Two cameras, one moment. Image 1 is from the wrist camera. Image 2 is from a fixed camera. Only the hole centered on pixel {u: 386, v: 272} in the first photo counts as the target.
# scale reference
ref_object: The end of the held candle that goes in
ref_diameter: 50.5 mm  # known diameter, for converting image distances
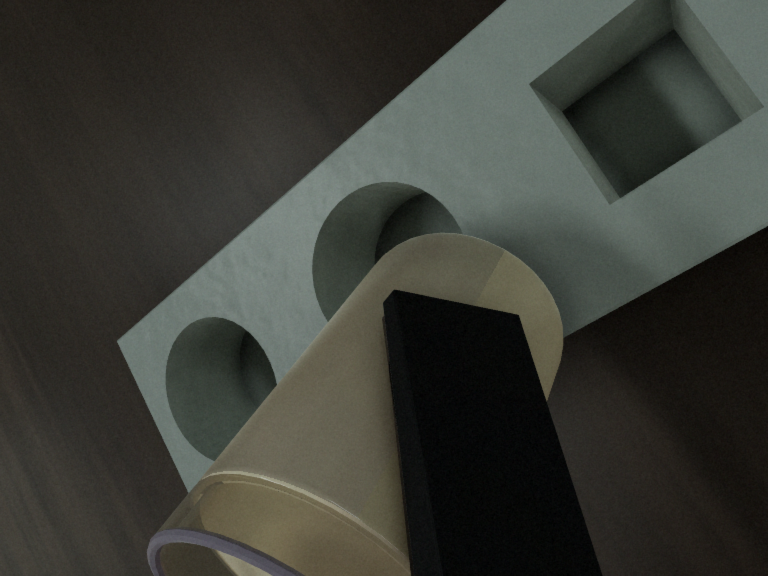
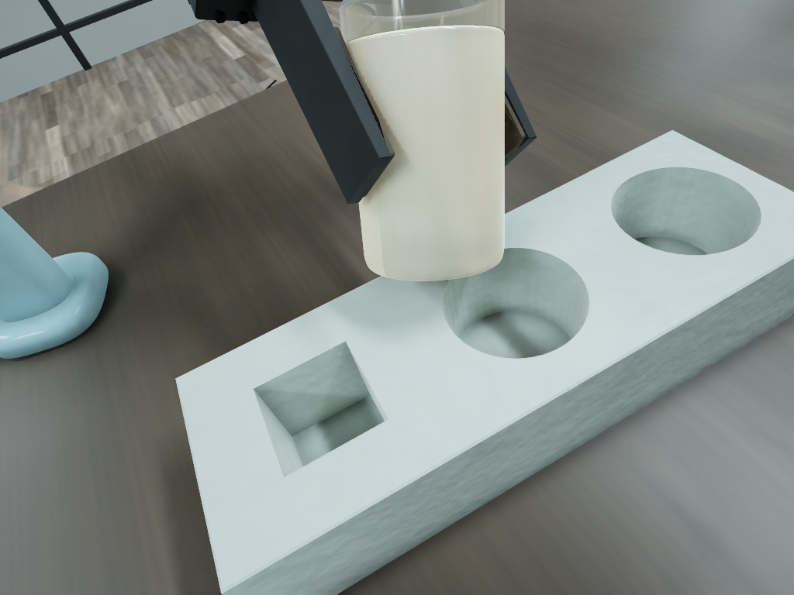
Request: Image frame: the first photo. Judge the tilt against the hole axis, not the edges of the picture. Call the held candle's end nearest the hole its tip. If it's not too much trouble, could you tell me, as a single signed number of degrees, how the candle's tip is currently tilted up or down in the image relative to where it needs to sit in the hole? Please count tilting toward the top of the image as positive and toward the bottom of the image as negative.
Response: +28.2°

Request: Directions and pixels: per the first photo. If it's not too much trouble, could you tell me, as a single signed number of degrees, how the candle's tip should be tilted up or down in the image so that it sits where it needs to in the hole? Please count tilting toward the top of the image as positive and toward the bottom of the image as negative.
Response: -28.2°

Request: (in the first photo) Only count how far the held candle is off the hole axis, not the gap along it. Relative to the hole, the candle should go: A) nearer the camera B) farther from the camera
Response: B

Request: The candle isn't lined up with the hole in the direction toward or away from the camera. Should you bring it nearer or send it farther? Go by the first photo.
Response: Farther

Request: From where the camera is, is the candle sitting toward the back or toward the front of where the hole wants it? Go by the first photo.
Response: front

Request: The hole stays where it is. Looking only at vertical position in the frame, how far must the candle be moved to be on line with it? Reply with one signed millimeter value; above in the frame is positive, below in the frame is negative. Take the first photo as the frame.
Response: +16.0 mm

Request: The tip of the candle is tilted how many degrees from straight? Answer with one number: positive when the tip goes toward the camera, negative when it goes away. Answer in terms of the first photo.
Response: +9.8°

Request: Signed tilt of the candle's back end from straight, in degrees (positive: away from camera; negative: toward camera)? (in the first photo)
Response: +9.8°

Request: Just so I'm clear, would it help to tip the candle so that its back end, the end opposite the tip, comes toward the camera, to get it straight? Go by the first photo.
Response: Yes
